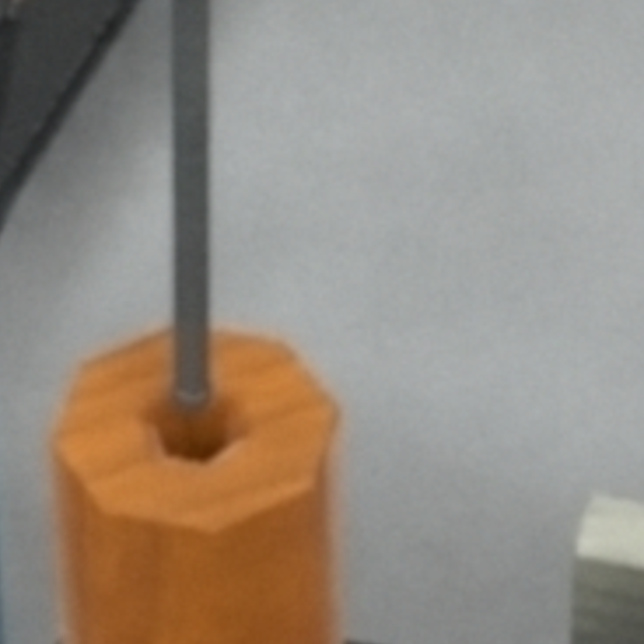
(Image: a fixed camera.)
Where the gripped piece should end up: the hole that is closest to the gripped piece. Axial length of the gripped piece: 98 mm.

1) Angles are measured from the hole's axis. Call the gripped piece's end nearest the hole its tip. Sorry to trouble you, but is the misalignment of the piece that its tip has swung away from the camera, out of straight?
No
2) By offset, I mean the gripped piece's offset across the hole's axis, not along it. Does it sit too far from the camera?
No.
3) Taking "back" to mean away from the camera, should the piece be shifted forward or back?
back
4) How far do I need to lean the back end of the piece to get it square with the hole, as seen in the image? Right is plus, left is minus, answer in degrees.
-2°
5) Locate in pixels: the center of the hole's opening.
[194, 422]
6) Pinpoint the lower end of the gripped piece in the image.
[191, 408]
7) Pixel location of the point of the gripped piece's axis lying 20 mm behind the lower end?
[191, 210]
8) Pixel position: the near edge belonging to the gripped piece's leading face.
[192, 423]
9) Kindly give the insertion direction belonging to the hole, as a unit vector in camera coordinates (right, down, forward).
[0.02, 0.76, 0.65]
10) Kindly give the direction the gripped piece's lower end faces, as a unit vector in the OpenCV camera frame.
[-0.01, 0.81, 0.58]
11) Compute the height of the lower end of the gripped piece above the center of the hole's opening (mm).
6.9
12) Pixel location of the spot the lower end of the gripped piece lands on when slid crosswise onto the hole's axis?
[192, 362]
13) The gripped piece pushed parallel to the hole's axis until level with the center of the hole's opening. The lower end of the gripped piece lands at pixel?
[194, 468]
